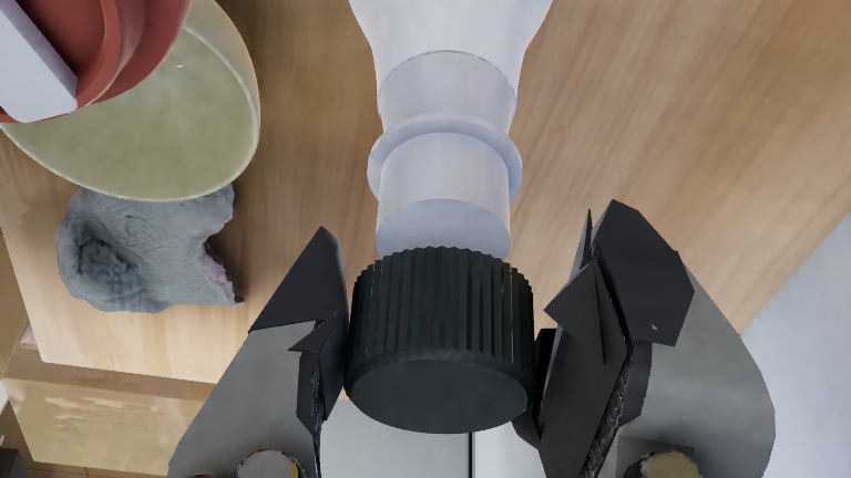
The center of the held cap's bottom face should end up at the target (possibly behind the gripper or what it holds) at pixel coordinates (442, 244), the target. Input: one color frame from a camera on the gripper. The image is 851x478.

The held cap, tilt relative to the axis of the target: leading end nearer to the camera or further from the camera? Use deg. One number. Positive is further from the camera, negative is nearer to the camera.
-4

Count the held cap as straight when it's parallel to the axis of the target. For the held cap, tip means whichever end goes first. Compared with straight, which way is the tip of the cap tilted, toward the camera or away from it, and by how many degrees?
Toward the camera, 4°

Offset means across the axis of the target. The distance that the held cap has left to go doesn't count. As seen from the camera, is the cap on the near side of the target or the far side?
near

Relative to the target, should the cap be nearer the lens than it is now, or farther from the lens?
Farther

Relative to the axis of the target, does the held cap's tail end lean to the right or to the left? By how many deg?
0°

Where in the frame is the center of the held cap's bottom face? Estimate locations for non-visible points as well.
x=442, y=297

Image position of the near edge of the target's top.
x=443, y=198

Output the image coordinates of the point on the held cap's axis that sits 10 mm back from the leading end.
x=440, y=347

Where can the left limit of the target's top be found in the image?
x=374, y=242

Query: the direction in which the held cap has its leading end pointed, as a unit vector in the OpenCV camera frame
[0.04, -0.81, 0.58]

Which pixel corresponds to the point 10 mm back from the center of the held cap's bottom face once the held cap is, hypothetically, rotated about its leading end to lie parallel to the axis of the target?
x=441, y=345

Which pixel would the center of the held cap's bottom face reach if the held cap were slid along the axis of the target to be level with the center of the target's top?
x=444, y=227
